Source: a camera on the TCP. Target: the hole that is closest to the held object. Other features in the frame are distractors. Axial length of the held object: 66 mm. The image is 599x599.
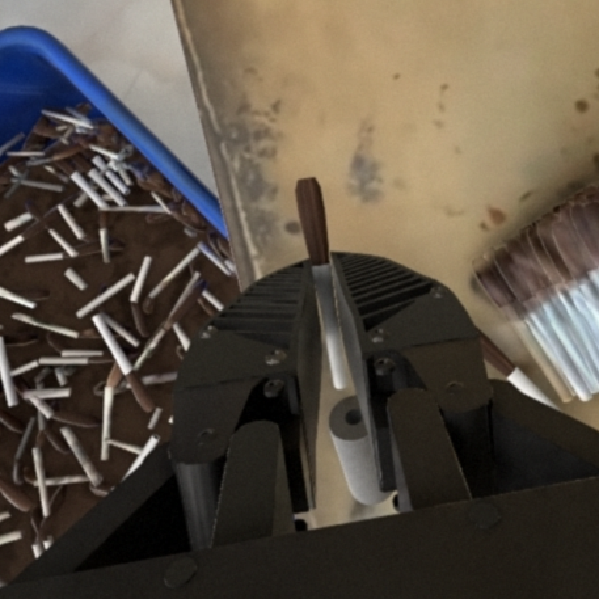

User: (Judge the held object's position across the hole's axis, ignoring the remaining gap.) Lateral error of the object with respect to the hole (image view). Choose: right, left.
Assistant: Left

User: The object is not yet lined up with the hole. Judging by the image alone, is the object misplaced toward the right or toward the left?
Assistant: Toward the left

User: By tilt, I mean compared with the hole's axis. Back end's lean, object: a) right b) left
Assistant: a

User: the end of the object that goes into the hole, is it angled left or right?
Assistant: left

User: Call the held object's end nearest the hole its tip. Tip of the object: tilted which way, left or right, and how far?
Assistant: 6° to the left

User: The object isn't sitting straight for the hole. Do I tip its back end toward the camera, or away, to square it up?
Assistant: Toward

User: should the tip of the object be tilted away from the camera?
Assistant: yes

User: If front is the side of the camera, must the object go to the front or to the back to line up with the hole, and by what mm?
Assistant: To the front, 3.7 mm.
